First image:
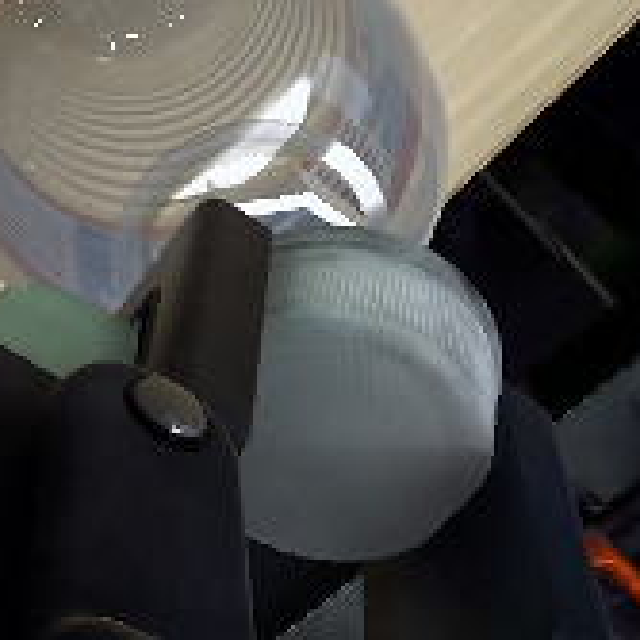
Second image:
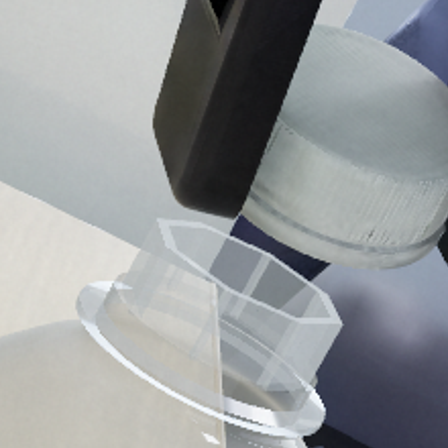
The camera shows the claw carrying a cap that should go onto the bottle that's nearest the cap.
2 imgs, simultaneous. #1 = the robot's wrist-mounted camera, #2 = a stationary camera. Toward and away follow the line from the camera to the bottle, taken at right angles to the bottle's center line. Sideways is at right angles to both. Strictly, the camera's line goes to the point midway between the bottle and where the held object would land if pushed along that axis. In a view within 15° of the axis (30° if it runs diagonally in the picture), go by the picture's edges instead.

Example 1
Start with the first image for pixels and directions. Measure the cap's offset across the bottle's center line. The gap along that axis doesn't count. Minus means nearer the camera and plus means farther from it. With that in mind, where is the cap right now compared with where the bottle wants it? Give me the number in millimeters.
+2 mm
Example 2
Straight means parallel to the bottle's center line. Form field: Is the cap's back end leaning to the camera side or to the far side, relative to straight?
The back end leans 2° to the far side.
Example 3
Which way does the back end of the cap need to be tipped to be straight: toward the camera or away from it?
The back end needs to be tipped toward the camera.
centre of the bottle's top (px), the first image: [275, 301]
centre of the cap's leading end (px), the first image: [344, 355]
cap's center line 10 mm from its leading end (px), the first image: [332, 428]
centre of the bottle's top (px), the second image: [249, 271]
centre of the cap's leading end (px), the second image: [323, 182]
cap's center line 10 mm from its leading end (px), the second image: [358, 113]
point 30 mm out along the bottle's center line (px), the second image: [379, 36]
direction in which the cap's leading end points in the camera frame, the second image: [-0.43, 0.73, 0.52]
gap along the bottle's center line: 12 mm
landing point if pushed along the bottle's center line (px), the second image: [272, 274]
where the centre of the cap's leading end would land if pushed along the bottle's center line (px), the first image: [316, 297]
